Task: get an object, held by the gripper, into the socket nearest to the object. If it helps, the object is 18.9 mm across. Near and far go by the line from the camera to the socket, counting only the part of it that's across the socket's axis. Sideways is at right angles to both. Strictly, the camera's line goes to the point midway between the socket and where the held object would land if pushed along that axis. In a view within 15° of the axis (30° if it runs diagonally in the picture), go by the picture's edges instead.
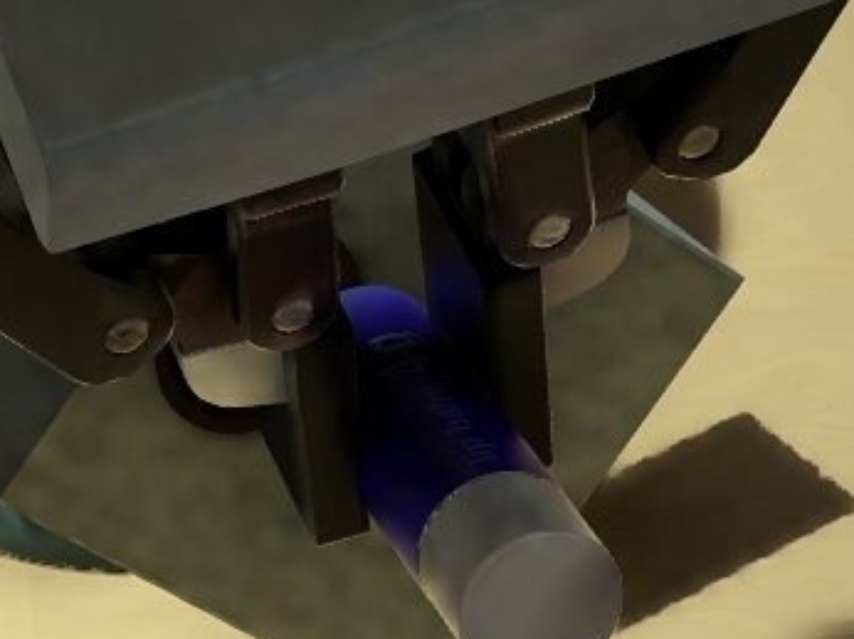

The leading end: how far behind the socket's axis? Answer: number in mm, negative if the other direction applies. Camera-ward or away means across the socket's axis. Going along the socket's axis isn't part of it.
10
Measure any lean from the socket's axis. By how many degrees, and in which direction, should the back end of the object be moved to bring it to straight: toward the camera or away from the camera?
13°, away from the camera
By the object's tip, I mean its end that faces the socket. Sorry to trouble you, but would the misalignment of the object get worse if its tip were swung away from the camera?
Yes
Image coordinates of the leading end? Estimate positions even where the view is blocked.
(360, 358)
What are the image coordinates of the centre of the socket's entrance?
(259, 327)
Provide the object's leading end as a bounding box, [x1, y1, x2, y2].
[283, 284, 437, 431]
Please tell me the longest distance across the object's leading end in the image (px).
161 px
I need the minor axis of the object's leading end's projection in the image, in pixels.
139 px
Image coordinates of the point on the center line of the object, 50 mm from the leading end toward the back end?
(493, 541)
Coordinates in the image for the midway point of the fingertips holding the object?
(407, 452)
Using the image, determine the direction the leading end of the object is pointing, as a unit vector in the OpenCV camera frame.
[-0.25, -0.44, 0.86]
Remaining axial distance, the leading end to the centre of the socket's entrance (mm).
6 mm
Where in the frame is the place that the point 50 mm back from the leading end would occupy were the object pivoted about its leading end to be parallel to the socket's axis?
(588, 556)
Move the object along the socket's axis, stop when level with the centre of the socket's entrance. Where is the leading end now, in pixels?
(334, 335)
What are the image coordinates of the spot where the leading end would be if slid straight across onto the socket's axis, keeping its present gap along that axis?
(285, 350)
